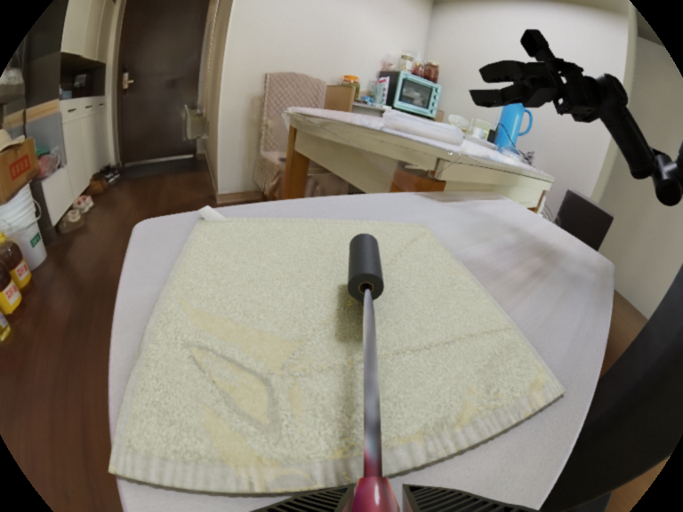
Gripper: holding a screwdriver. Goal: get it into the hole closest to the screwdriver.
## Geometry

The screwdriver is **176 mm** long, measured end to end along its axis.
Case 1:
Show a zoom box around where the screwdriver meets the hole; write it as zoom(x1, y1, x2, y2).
zoom(310, 240, 410, 340)
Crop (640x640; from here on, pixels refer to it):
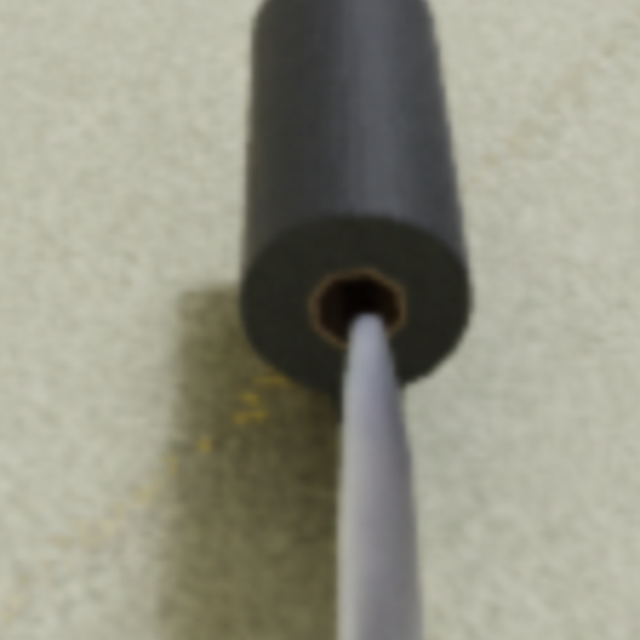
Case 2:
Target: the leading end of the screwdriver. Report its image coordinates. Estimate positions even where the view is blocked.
(367, 324)
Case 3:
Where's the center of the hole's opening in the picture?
(356, 309)
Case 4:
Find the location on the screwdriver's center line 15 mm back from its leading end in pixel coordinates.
(371, 444)
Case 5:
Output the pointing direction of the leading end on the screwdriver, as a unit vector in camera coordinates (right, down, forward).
[0.06, -0.53, 0.85]
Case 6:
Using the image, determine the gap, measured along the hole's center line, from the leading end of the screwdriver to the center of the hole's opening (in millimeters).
7
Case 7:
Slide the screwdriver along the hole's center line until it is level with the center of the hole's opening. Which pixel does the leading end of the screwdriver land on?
(365, 272)
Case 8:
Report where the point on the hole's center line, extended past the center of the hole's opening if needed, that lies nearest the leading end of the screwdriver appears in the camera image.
(358, 361)
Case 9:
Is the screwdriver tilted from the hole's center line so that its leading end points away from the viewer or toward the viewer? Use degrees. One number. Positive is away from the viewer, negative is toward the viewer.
0
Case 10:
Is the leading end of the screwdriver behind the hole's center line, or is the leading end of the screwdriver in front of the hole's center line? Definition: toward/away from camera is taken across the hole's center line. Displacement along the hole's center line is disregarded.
in front
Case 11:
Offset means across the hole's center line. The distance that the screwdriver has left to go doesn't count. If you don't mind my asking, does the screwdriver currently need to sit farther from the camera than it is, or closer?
farther
